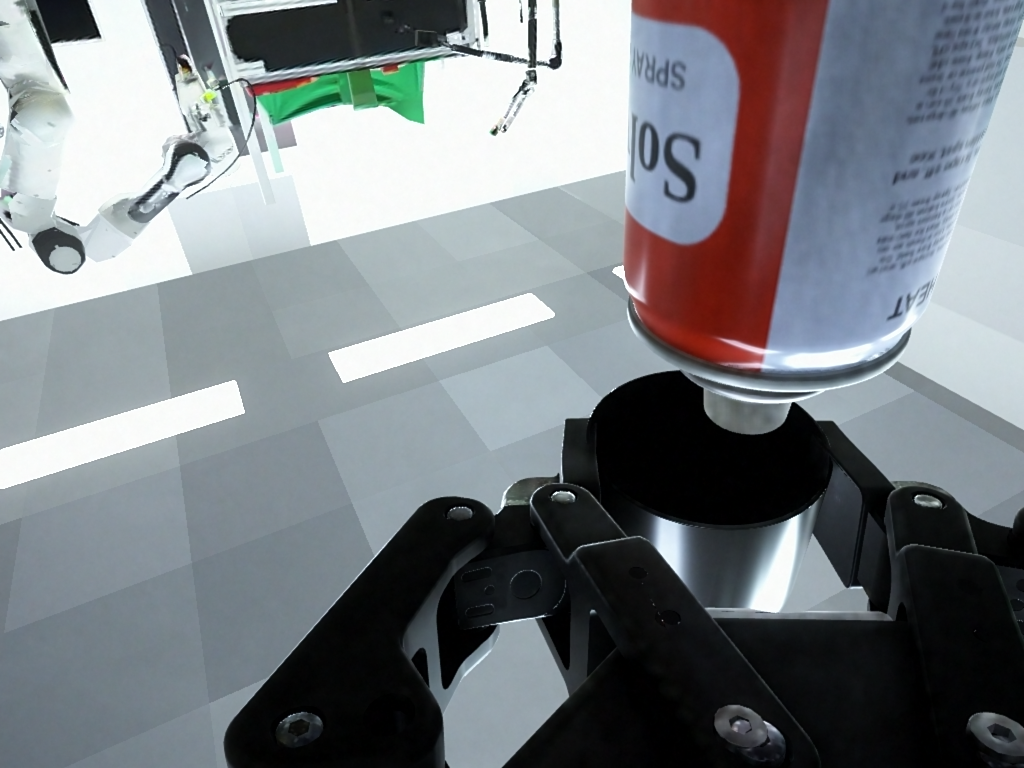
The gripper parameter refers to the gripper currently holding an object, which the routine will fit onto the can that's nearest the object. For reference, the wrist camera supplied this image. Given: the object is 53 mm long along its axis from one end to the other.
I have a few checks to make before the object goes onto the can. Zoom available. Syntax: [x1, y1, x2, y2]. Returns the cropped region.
[540, 270, 920, 650]
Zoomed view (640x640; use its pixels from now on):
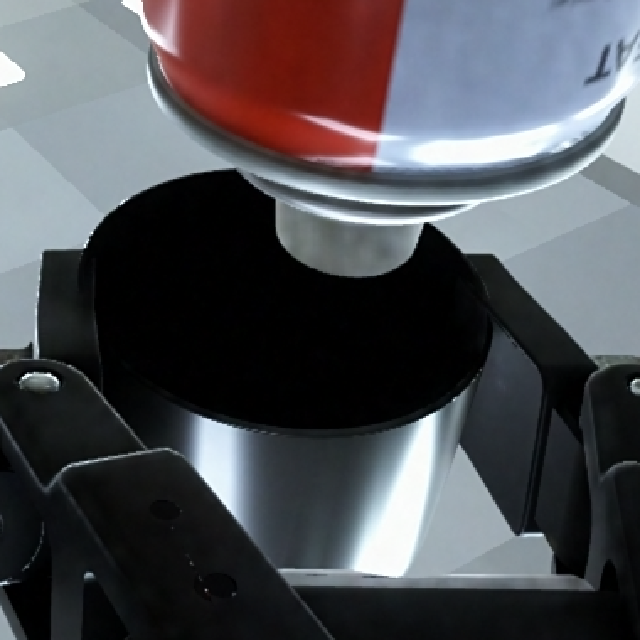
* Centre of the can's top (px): (344, 237)
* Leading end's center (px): (277, 282)
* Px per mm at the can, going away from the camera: 4.8
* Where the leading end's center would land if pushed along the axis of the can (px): (284, 229)
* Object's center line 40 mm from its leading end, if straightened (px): (251, 483)
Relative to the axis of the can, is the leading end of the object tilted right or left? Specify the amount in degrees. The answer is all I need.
Right, 1°
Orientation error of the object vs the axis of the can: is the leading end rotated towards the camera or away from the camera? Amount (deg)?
0°
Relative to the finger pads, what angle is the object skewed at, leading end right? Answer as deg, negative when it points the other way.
0
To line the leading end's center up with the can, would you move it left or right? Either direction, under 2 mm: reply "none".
Right
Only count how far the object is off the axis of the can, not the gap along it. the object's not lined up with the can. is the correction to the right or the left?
to the right
